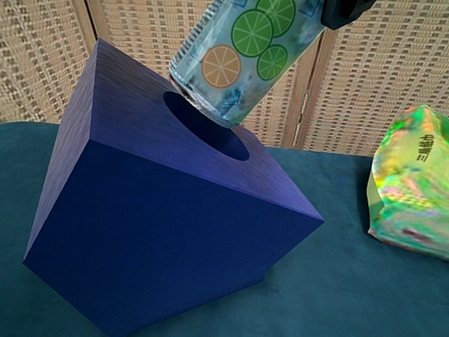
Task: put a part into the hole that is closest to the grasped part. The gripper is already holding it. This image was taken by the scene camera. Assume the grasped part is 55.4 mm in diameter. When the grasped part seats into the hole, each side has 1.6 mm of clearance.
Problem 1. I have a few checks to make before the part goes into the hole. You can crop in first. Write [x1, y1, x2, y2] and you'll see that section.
[90, 0, 370, 280]
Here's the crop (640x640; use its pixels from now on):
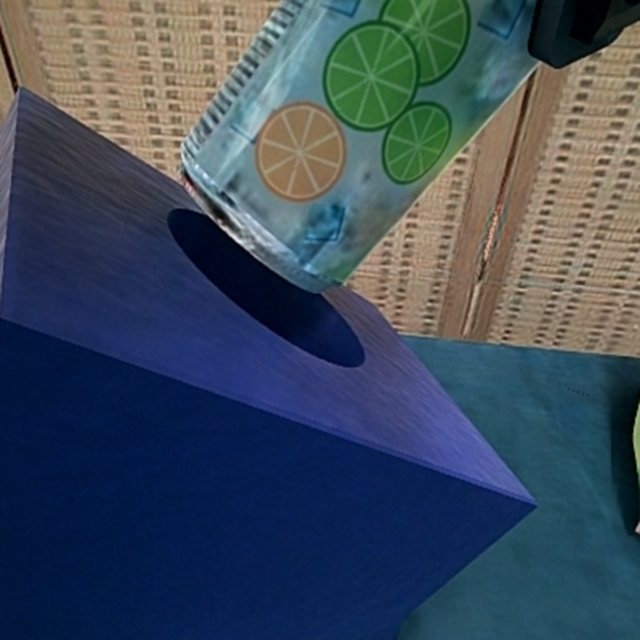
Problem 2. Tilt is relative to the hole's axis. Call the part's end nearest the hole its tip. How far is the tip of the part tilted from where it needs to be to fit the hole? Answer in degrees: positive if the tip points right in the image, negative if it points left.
-3°
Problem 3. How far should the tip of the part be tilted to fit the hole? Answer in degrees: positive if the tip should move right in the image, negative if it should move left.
+3°
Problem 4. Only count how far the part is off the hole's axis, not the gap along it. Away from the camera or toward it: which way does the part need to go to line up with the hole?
toward
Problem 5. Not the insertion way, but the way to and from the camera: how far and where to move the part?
20.7 mm closer to the camera
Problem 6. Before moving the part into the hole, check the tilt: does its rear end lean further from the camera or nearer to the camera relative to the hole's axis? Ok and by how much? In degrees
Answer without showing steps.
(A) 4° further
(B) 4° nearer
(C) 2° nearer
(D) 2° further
D
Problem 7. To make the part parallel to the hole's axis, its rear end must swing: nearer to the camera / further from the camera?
nearer
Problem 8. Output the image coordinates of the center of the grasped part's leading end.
[253, 233]
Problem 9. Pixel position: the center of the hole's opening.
[273, 285]
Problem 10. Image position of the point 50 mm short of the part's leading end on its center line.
[379, 75]
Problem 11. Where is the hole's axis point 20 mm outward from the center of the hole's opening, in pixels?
[323, 219]
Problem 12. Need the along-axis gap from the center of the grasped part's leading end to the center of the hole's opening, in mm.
3.0 mm
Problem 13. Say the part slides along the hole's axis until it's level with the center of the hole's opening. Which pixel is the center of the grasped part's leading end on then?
[247, 242]
